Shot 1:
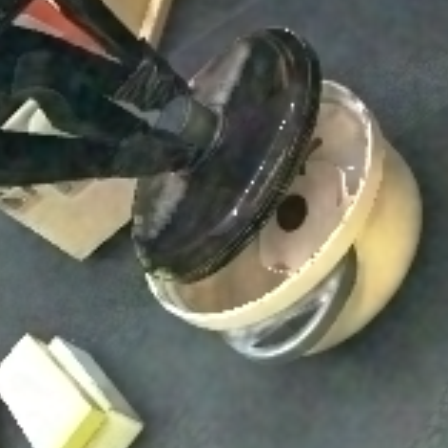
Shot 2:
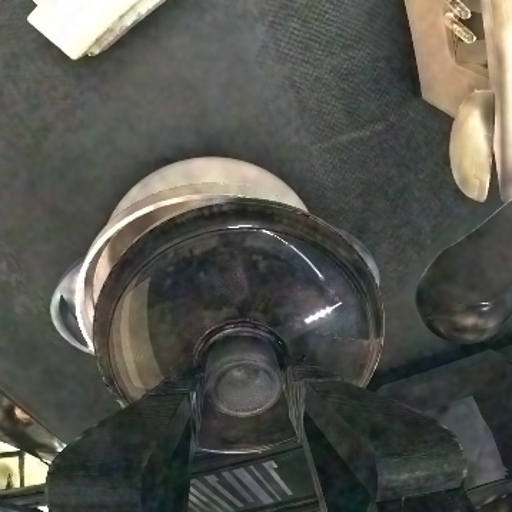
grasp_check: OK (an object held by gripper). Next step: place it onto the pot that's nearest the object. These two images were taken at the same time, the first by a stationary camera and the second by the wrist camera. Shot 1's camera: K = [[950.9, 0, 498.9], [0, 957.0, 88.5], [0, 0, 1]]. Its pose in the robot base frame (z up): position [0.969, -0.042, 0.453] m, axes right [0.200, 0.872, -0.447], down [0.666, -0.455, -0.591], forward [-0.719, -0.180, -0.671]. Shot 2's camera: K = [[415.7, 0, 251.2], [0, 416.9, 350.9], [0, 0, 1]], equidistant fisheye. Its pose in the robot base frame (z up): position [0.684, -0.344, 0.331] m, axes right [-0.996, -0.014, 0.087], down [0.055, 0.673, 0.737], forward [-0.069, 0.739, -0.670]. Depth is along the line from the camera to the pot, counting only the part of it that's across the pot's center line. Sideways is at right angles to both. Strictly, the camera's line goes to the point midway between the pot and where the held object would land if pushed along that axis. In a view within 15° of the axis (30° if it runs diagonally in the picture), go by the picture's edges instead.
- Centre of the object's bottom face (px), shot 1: (230, 153)
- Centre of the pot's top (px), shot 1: (254, 189)
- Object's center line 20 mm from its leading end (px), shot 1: (190, 132)
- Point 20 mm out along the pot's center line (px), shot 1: (224, 164)
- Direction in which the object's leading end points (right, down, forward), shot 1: [0.65, 0.46, 0.61]
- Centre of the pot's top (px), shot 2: (211, 320)
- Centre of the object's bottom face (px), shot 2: (240, 342)
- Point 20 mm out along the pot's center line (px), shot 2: (212, 356)
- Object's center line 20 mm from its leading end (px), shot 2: (243, 372)
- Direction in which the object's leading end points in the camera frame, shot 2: [-0.08, -0.55, 0.83]
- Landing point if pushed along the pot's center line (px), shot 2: (237, 317)
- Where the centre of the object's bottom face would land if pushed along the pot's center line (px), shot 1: (252, 172)

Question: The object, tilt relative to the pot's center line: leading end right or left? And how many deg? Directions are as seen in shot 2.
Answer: 0°

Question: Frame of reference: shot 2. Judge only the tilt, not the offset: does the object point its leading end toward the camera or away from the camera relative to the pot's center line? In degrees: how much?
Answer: 14° away

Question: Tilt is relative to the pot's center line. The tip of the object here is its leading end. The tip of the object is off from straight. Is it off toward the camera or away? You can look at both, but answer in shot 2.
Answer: away

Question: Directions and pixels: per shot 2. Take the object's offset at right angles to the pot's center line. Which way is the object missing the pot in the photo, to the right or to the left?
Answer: It's missing it to the right.
